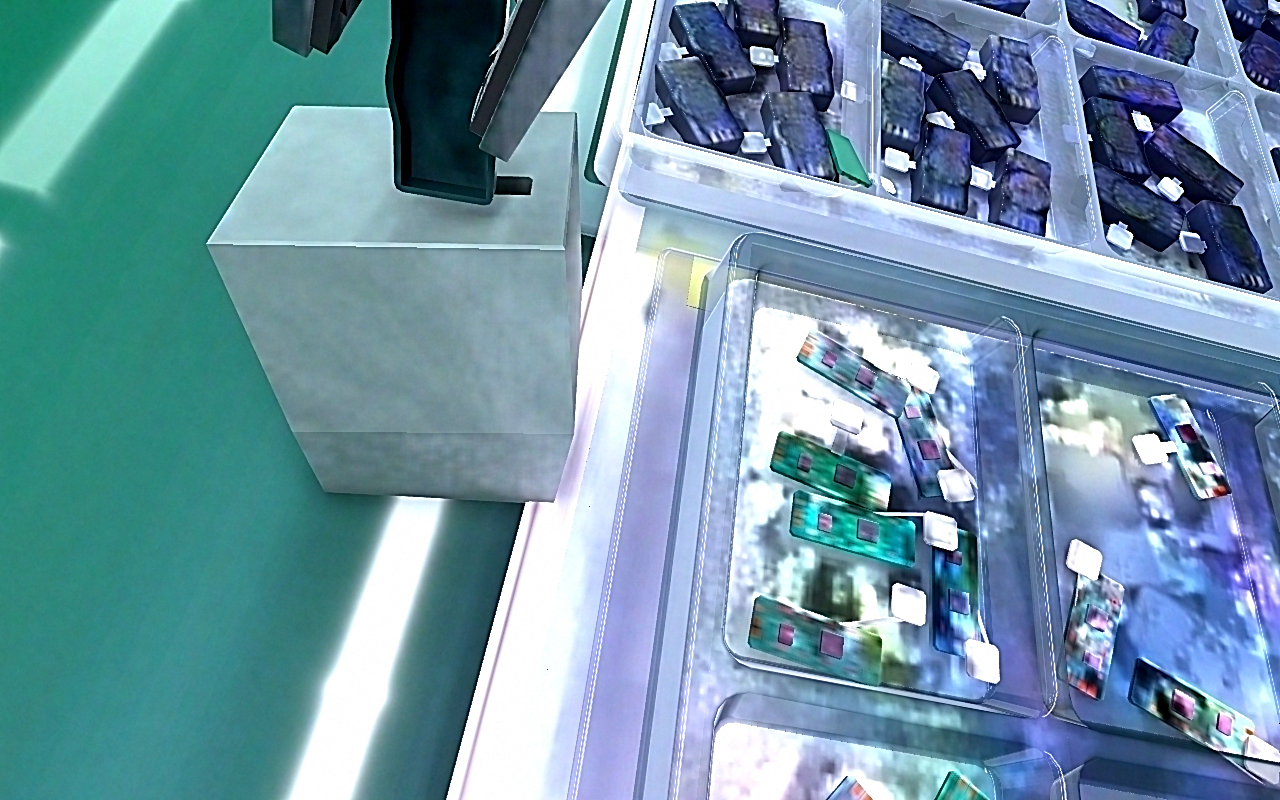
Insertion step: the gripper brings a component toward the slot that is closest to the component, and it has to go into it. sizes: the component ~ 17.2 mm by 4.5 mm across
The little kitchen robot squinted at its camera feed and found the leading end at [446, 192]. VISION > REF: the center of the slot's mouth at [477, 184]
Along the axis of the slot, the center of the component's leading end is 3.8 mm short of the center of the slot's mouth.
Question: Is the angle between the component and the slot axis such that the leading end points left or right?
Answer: Left
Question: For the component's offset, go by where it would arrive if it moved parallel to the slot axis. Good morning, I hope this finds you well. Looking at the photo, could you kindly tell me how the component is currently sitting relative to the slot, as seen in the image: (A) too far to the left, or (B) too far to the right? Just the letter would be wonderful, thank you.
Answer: A
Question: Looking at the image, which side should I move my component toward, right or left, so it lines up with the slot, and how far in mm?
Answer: Right, 5.2 mm
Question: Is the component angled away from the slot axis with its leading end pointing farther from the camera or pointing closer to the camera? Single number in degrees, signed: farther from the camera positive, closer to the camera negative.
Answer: -4
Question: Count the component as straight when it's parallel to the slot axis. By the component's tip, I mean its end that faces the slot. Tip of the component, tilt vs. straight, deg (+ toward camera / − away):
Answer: 4°
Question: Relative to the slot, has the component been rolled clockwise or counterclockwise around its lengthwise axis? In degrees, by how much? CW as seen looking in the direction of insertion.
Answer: 1° clockwise
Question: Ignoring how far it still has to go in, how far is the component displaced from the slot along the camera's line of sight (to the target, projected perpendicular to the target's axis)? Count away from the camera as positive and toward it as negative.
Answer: -7.7 mm
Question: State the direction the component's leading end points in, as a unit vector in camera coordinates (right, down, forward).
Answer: [-0.19, 0.75, 0.63]
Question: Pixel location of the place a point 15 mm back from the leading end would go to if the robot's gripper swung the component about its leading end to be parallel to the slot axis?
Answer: [430, 101]
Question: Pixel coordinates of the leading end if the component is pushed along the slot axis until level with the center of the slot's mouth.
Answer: [449, 212]
